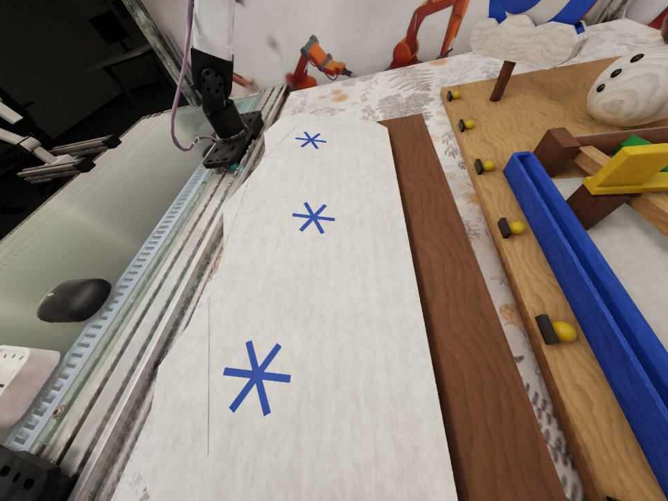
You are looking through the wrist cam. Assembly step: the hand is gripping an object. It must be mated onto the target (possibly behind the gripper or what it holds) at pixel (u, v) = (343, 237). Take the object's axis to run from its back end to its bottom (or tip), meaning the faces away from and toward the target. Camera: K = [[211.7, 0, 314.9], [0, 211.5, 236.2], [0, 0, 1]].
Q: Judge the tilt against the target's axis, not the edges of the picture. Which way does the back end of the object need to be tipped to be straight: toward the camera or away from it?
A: The back end needs to be tipped away from the camera.
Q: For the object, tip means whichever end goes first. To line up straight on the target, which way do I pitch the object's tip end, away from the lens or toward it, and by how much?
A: Toward the lens, 4.7°
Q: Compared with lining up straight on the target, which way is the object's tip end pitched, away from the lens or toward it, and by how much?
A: Away from the lens, 4.7°
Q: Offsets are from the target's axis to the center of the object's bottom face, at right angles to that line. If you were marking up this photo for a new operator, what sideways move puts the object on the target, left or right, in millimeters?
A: Right, 17.4 mm
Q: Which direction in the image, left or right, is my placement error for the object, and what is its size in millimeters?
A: Left, 17.4 mm
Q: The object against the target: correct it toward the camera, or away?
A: toward the camera
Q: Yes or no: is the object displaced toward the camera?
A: No
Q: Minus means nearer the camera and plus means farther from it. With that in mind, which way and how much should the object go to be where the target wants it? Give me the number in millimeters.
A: -4.2 mm
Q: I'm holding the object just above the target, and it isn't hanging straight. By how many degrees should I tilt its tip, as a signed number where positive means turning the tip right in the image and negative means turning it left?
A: 16.8°
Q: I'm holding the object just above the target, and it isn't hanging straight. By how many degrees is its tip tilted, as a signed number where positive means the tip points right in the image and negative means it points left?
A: -16.8°
